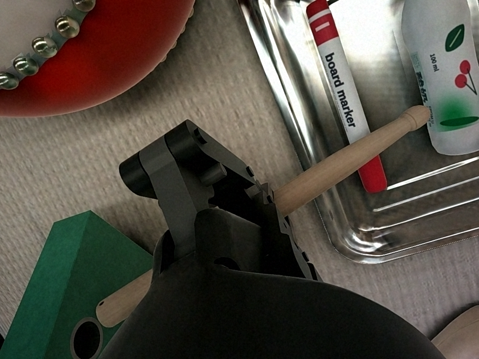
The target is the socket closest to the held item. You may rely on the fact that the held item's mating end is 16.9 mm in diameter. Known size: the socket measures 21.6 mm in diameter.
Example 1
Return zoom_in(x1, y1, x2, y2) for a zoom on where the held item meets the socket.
zoom_in(10, 209, 160, 359)
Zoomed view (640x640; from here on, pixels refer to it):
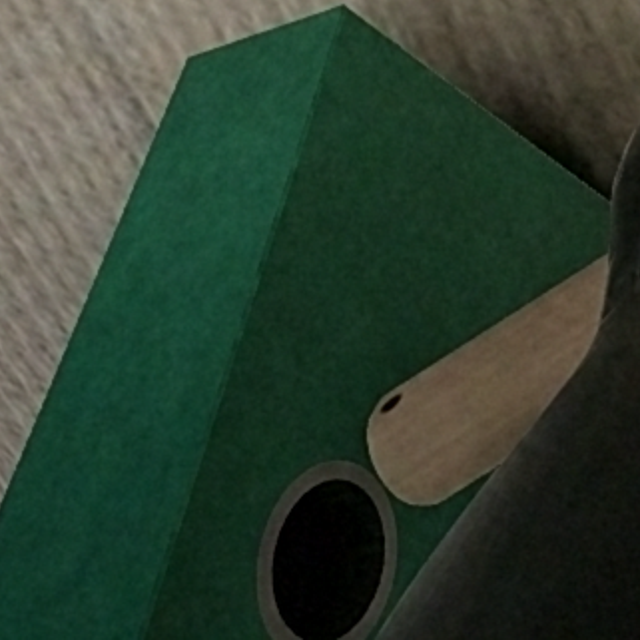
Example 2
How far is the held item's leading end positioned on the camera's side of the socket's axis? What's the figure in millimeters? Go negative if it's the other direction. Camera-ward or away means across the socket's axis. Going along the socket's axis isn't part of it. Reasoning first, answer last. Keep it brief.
Leading end at [403, 454], socket at [331, 558]
Gap along the axis ≈ 20.6 mm
Pushed straight in, it lands at [286, 483]
Its miss has a component of 45.4 px nearer to the camera
Scale that way ≈ 5.51 px/mm
Offset = 45.4 / 5.51 = 8.2 mm
Answer: 8.2
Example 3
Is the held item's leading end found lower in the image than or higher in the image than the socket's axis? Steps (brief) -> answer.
Leading end at [403, 454], socket at [331, 558]
Gap along the axis ≈ 20.6 mm
Pushed straight in, it lands at [286, 483]
Its miss has a component of 85.9 px toward the top of the picture
Scale that way ≈ 7.44 px/mm
Offset = 85.9 / 7.44 = 11.5 mm
Answer: Higher
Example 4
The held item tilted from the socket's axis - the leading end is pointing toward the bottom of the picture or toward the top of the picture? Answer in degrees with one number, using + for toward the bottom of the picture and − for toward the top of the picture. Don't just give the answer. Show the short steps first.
Leading end at [403, 454]
20 mm back along its center line: [521, 378]
If it were straight, that would be at [523, 424]
The difference has a component of 46.6 px toward the top of the picture
At about 7.54 px/mm, that's 46.6 / 7.54 = 6.2 mm
Its back end leans asin(6.2 / 20) = 18° that way, so its leading end points toward the bottom of the picture
Answer: 18
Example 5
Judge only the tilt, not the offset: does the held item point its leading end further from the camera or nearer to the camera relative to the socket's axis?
Nearer
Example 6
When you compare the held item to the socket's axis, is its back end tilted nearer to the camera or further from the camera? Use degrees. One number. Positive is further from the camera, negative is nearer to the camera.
6
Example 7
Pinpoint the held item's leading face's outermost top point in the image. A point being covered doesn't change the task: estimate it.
[385, 400]
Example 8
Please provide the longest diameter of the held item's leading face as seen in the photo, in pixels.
117 px
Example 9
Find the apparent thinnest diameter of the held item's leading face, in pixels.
72 px
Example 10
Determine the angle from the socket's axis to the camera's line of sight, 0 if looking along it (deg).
47 deg
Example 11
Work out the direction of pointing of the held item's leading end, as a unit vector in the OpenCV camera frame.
[-0.84, 0.54, -0.01]
